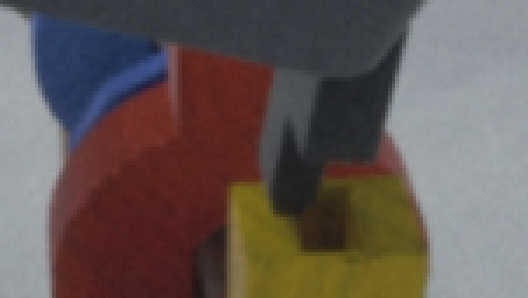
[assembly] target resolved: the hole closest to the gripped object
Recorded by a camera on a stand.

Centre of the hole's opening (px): (327, 218)
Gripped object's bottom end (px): (282, 200)
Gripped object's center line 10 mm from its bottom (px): (300, 117)
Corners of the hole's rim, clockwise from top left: (285, 191), (353, 187), (371, 246), (300, 251)
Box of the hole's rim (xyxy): [285, 187, 371, 251]
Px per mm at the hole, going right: 10.0
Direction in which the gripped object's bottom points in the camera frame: [-0.15, 0.82, 0.55]
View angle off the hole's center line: 53.8°
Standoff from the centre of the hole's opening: 1.2 mm
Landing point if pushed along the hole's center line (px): (282, 210)
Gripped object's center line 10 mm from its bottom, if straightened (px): (286, 116)
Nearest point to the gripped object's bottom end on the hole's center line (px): (327, 208)
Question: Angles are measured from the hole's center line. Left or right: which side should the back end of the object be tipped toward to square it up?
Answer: Left
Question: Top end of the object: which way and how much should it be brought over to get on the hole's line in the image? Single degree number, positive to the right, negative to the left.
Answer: -8.1°
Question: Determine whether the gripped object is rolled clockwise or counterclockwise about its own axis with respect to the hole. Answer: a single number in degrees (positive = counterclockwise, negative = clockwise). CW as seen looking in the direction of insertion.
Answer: 1.1
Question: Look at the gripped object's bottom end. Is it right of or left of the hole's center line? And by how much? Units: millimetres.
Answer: Left, 4.5 mm
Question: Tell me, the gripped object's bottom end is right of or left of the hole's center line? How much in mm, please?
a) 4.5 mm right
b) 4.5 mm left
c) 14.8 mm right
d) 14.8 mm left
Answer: b
